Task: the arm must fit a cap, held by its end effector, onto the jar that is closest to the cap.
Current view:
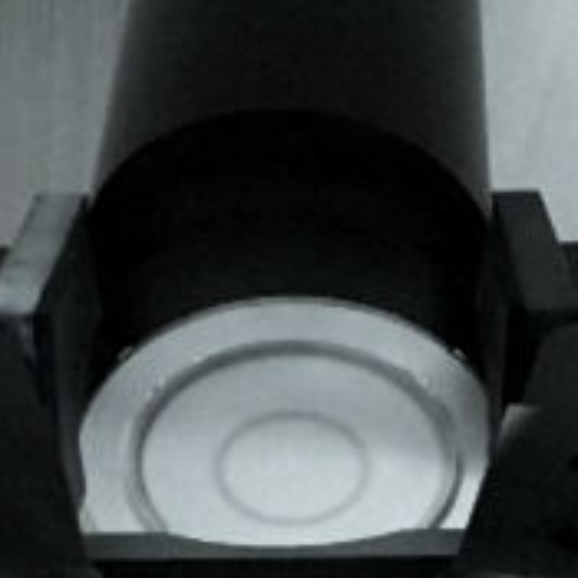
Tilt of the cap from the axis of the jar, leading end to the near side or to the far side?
far side

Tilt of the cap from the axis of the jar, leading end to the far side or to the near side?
far side

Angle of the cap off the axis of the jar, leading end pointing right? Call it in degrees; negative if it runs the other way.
-3

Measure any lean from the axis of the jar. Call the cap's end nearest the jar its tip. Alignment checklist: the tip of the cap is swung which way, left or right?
left

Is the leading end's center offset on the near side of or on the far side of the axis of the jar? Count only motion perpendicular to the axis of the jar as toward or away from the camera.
far side

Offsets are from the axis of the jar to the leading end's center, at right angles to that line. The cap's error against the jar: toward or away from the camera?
Away

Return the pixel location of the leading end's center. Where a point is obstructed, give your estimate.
(291, 382)

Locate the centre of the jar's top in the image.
(288, 271)

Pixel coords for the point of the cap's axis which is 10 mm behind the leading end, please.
(292, 450)

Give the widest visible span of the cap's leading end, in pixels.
405 px

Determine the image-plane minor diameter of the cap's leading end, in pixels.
308 px

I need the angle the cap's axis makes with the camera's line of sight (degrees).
41 degrees

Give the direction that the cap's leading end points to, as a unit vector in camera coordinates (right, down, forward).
[-0.04, -0.64, 0.77]

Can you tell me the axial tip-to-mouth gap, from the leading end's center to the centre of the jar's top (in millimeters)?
5 mm

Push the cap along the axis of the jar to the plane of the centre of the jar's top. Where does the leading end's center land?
(294, 342)

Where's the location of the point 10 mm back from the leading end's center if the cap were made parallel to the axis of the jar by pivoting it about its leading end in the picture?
(286, 461)

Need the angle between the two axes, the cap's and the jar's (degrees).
9 degrees
